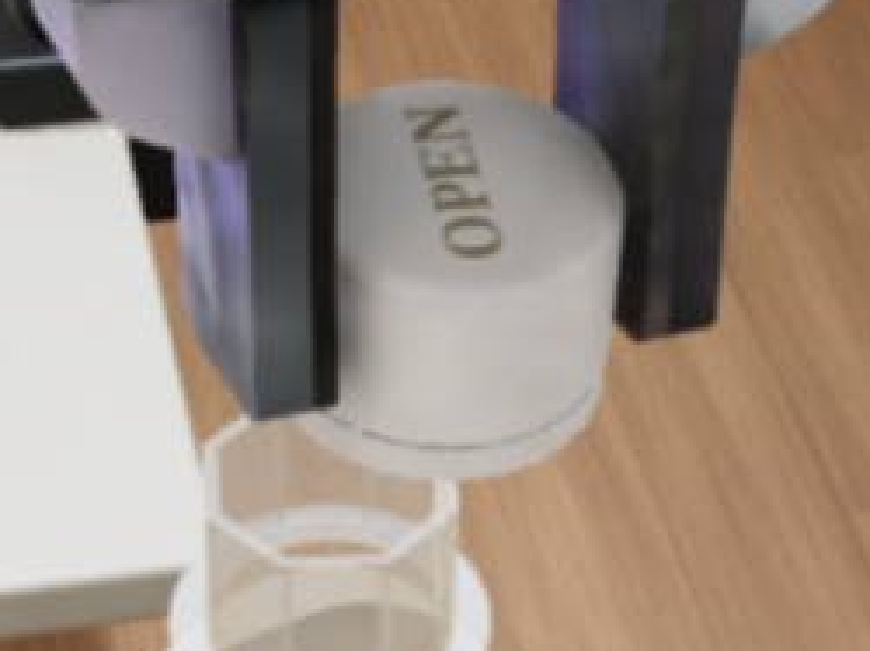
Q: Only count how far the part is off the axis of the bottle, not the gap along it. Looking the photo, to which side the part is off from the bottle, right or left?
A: Right
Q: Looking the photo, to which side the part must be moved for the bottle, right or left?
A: Left
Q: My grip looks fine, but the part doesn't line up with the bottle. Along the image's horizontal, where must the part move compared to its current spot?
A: To the left of it.
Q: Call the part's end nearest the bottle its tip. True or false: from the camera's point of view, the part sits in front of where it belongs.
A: False
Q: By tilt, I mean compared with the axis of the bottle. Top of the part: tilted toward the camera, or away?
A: Toward
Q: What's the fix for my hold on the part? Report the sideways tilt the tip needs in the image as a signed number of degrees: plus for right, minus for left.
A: 3°
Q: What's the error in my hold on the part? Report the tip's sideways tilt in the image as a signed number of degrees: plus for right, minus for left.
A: -3°
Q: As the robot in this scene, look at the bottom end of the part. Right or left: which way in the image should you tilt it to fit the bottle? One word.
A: right
